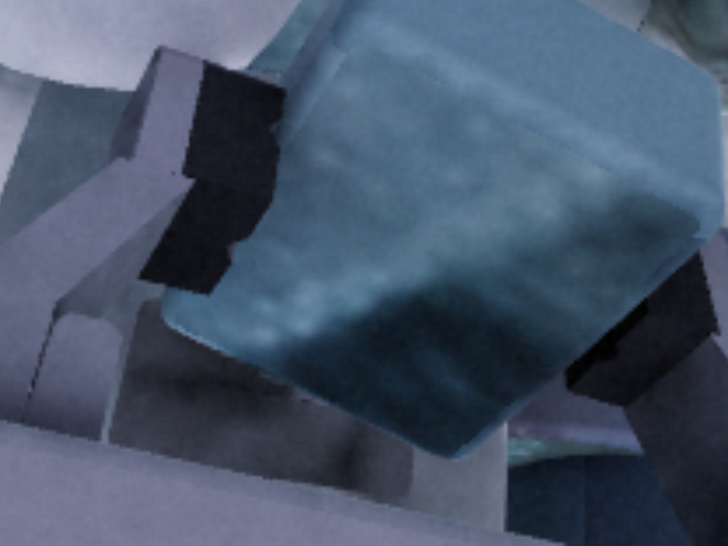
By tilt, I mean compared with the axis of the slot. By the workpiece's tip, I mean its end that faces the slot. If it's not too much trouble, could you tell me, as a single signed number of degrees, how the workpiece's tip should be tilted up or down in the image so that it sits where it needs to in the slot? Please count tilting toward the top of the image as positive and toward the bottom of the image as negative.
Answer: +10°

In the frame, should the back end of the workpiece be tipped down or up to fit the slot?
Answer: down

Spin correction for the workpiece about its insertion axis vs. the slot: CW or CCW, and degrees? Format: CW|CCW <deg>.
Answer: CCW 13

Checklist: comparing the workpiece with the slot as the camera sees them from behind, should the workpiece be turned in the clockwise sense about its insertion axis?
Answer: No

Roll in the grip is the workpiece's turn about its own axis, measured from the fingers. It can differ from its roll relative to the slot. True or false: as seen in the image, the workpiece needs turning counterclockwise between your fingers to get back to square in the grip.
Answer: True

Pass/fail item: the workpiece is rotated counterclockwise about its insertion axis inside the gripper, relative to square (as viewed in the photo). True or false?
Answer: False

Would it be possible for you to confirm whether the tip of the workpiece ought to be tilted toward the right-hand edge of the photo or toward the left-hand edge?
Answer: It ought to be tilted toward the right-hand edge.
